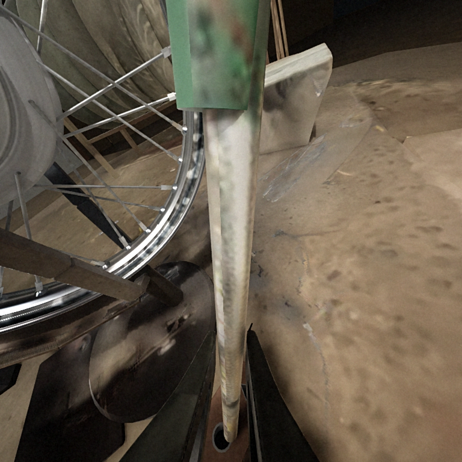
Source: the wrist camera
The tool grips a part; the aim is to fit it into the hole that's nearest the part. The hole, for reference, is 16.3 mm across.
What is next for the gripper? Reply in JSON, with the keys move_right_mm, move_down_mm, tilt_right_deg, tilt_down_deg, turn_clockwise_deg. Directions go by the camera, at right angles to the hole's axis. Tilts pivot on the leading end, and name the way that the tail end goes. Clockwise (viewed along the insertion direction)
{"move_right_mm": -8.5, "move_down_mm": 2.7, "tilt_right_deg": 0, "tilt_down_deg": 1, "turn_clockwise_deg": 0}
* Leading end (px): x=230, y=432
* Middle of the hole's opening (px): x=222, y=436
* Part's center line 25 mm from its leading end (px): x=230, y=425
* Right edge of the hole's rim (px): x=230, y=436
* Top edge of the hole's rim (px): x=222, y=424
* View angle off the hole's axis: 8.8 degrees
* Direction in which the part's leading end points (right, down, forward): [-0.01, 0.86, 0.51]

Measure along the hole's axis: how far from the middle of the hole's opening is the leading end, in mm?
Hard to tell when looking along the axis: probably 0 to 17 mm. A look from the side would settle it.
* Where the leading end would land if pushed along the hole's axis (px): x=230, y=432
